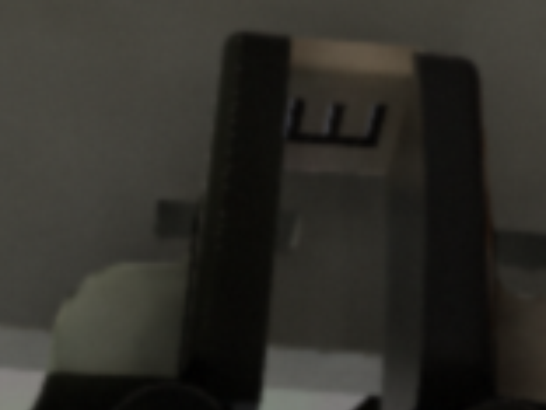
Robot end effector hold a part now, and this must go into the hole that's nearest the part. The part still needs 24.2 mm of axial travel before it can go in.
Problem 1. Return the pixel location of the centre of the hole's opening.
(227, 223)

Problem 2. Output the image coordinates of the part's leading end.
(322, 158)

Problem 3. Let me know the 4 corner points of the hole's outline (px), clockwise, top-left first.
(156, 199), (300, 211), (298, 248), (151, 236)

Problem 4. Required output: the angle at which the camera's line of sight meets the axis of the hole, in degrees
25

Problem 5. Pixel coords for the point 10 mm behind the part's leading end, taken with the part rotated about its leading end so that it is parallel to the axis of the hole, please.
(334, 117)

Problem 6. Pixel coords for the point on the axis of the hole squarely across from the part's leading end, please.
(243, 136)

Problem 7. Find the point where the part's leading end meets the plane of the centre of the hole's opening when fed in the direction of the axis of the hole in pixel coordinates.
(297, 243)

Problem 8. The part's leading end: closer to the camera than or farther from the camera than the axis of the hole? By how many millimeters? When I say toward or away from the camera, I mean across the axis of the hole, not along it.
0.4 mm closer

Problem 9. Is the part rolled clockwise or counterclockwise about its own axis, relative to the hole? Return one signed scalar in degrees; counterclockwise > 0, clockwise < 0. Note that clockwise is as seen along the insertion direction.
2

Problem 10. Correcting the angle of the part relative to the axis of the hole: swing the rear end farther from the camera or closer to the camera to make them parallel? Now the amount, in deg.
8° closer

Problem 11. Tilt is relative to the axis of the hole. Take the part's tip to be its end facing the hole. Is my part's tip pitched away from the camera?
No.
